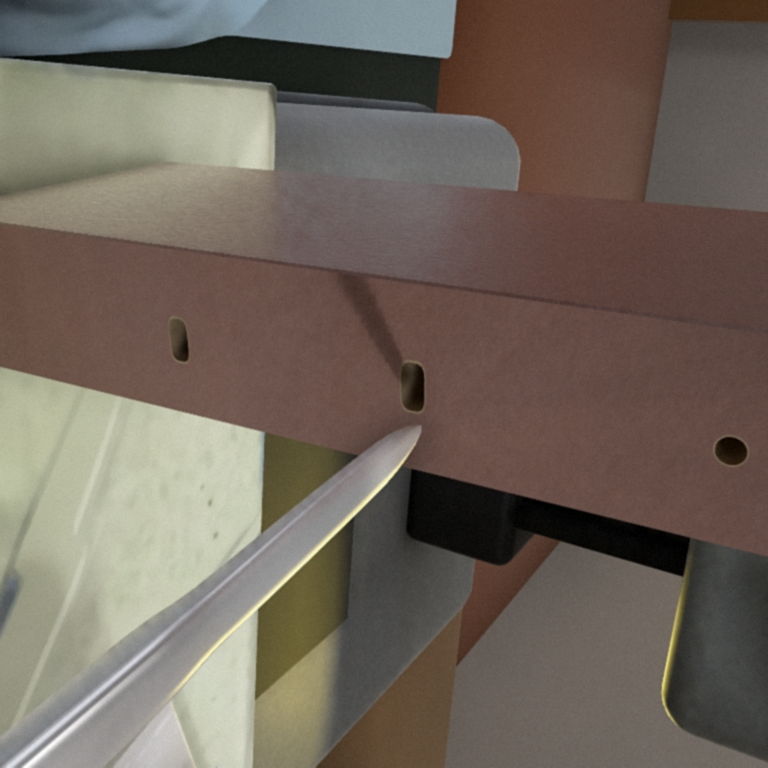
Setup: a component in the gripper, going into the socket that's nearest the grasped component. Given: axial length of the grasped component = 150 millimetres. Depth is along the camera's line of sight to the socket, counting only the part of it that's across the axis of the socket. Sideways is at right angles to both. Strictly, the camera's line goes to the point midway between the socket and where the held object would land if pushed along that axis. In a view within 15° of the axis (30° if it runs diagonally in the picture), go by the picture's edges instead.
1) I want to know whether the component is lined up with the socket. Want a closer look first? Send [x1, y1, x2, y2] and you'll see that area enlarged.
[270, 310, 480, 520]
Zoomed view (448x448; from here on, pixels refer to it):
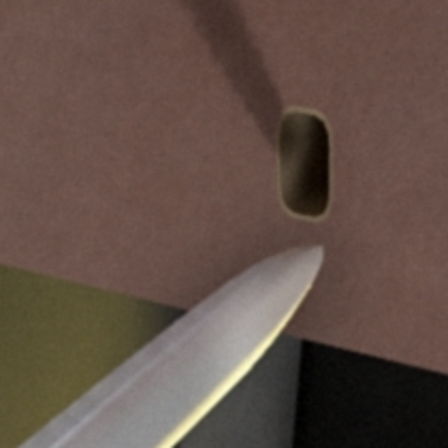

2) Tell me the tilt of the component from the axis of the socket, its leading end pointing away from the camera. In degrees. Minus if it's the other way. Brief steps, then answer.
Leading end at (321, 252)
20 mm back along its center line: (170, 385)
If it were straight, that would be at (138, 406)
The difference has a component of 36.3 px towards the camera
At about 15.03 px/mm, that's 36.3 / 15.03 = 2.4 mm
Its tail end leans asin(2.4 / 20) = 7° that way, so its leading end points away from the camera
So: +7

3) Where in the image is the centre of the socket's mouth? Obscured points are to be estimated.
(304, 164)

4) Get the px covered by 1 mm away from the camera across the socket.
14.0

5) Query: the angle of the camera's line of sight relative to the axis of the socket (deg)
35°

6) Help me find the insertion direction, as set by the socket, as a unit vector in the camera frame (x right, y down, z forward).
[0.49, -0.34, 0.81]

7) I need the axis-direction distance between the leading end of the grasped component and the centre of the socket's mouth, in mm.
2.5 mm

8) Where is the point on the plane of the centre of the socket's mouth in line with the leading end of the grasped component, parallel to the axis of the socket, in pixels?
(340, 236)
